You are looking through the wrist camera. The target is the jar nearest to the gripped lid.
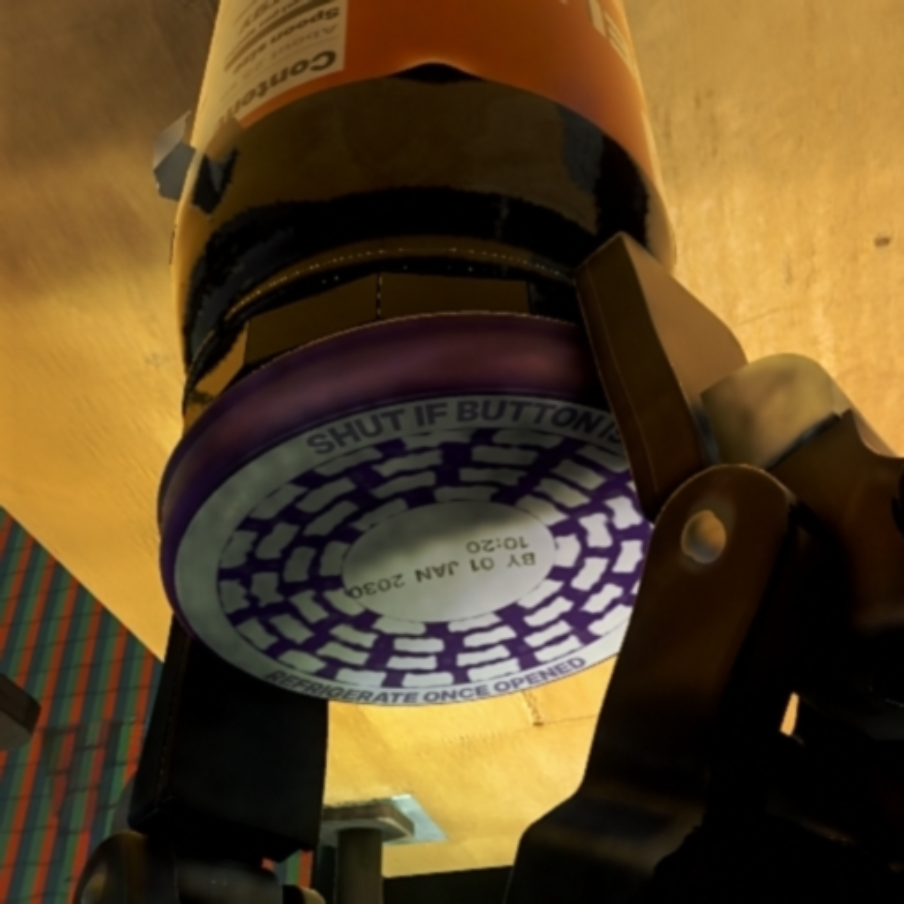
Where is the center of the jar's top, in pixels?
(428, 493)

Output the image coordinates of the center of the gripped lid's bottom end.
(443, 515)

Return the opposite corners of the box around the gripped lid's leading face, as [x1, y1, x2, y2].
[157, 308, 715, 653]

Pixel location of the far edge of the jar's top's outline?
(431, 614)

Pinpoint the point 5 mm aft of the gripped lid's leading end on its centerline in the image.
(447, 549)

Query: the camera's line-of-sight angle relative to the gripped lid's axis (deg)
54°

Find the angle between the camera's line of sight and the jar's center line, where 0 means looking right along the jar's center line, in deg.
54°

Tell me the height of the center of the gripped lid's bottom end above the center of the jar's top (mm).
3 mm

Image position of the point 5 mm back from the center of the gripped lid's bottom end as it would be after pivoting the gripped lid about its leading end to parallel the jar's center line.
(443, 550)

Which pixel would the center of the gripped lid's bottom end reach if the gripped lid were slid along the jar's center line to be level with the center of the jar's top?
(442, 493)

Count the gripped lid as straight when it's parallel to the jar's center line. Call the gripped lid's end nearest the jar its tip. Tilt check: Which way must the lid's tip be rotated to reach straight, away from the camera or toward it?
The tip must be rotated 2° toward the camera.

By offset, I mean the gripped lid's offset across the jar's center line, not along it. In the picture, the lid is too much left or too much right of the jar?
Too much right

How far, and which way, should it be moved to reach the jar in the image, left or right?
2 mm left

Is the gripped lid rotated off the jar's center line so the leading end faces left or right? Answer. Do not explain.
left

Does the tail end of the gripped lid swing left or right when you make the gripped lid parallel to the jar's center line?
left

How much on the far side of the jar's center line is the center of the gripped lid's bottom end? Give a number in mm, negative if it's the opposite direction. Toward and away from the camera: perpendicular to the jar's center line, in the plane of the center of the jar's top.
0
